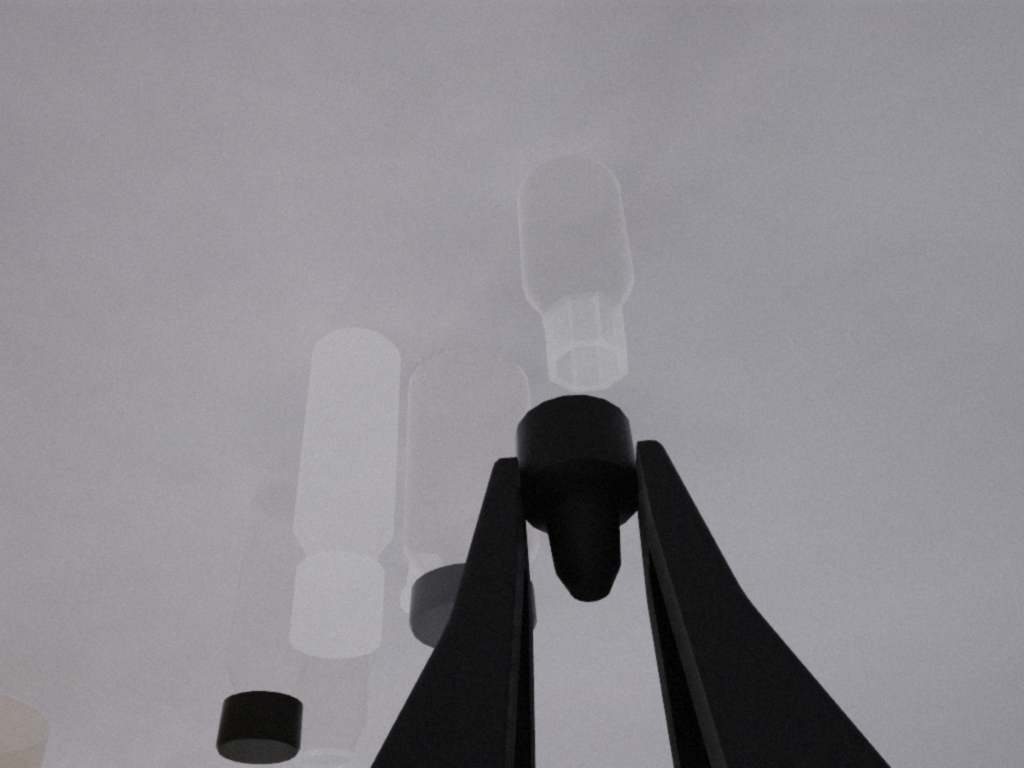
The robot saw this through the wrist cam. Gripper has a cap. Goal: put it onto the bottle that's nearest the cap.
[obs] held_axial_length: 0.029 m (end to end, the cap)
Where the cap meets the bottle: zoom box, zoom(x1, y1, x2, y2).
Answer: zoom(330, 300, 760, 730)
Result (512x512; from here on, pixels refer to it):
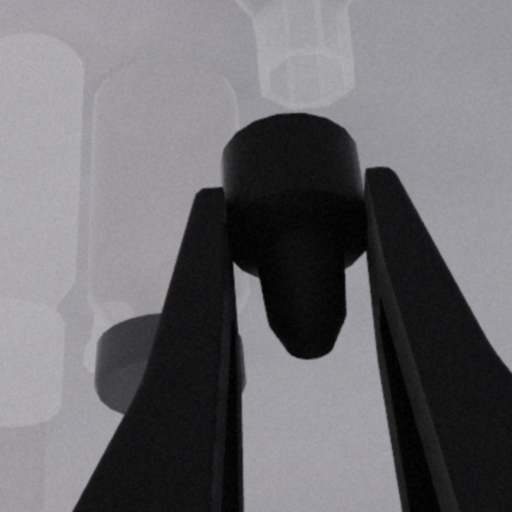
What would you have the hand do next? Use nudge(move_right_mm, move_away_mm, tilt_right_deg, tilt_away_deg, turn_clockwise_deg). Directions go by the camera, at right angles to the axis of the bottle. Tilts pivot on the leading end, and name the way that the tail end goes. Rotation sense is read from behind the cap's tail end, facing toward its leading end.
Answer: nudge(3.5, -0.4, 0, 8, 0)
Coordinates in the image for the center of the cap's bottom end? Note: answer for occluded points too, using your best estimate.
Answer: (289, 161)
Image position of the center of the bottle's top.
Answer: (306, 79)
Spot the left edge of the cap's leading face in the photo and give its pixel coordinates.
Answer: (220, 168)
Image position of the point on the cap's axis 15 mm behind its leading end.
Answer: (297, 249)
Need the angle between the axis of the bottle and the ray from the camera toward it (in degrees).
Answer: 51
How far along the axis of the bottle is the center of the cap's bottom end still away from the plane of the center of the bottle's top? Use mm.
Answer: 13.2 mm
